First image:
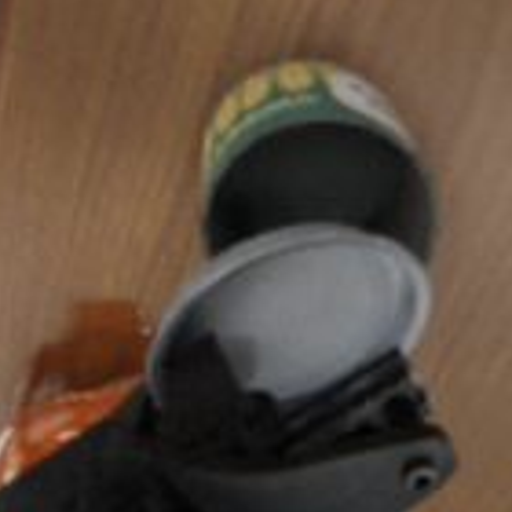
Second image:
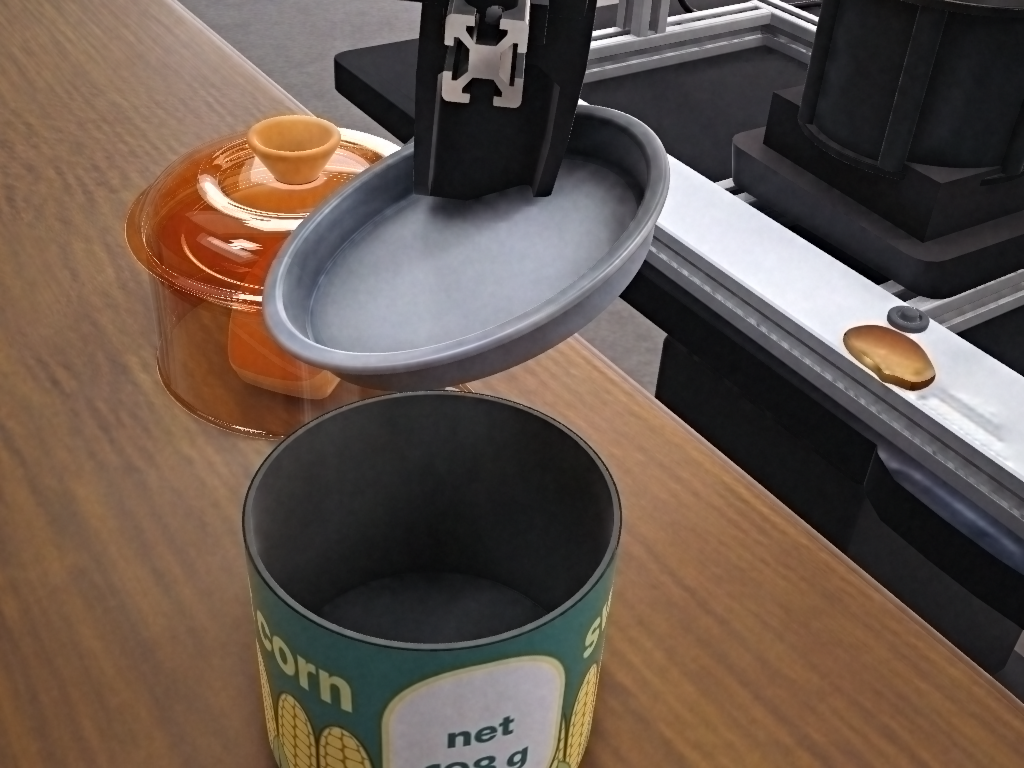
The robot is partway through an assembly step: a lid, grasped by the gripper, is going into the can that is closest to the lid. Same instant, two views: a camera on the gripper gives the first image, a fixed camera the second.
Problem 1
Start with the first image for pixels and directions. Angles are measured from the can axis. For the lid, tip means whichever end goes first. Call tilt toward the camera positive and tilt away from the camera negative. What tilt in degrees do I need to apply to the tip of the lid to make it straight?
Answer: -19°
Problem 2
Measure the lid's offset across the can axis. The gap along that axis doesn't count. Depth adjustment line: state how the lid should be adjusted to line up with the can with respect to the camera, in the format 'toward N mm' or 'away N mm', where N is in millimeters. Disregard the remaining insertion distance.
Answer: toward 0.7 mm
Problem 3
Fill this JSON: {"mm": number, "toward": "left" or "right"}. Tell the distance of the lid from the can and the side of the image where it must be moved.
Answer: {"mm": 13.6, "toward": "right"}
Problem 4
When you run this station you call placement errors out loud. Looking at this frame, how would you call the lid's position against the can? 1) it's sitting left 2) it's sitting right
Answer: 1
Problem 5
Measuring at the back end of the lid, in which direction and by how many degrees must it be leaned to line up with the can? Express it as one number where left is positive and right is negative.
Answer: +13°
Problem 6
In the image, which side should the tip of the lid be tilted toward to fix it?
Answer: Right
